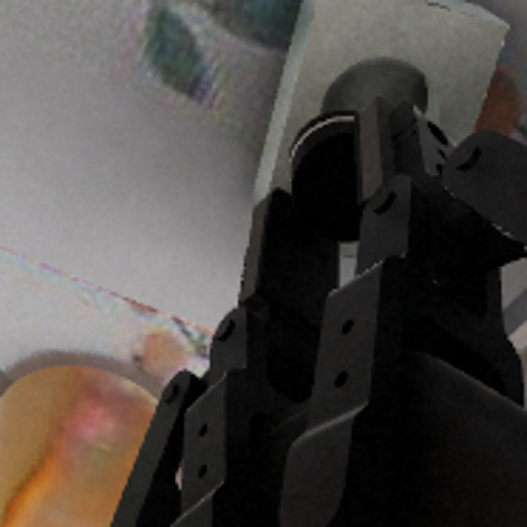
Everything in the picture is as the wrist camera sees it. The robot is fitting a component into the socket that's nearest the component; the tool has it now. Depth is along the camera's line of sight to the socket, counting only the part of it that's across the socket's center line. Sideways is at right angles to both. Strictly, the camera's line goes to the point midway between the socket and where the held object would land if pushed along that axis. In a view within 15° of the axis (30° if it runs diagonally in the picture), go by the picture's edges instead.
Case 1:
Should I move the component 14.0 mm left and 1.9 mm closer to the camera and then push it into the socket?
Not yet. That move goes the wrong way. Shift the component 14.0 mm right and 1.9 mm closer to the camera. Then push it straight in.
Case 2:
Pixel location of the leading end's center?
[340, 158]
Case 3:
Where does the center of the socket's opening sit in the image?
[380, 116]
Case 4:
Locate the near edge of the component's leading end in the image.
[319, 113]
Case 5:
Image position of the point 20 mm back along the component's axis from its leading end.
[351, 189]
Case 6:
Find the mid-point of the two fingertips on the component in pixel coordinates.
[345, 190]
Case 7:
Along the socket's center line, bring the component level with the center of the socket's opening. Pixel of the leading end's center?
[335, 143]
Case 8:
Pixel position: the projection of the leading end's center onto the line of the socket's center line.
[387, 129]
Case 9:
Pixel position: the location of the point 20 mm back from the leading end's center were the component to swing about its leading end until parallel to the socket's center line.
[351, 190]
